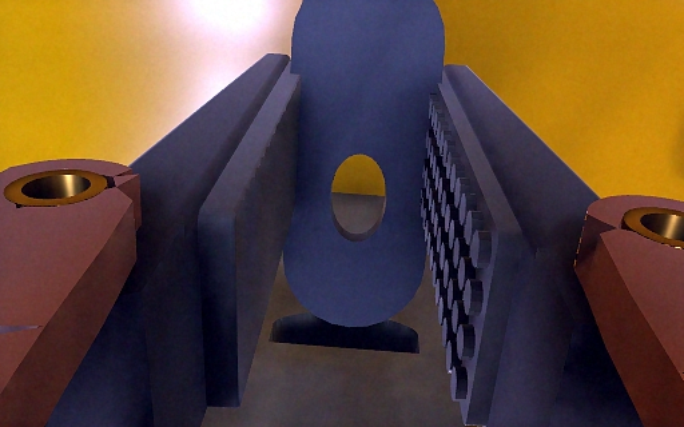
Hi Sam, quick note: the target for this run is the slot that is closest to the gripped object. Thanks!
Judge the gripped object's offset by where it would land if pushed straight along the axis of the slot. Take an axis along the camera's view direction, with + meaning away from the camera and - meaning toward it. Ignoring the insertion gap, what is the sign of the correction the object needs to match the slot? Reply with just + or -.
+
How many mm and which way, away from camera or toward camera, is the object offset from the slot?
9.4 mm toward the camera.
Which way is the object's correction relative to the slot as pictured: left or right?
Left
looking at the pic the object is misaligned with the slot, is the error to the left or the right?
to the right
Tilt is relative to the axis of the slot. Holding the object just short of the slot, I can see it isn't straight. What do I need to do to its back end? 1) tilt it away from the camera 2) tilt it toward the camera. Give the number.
2
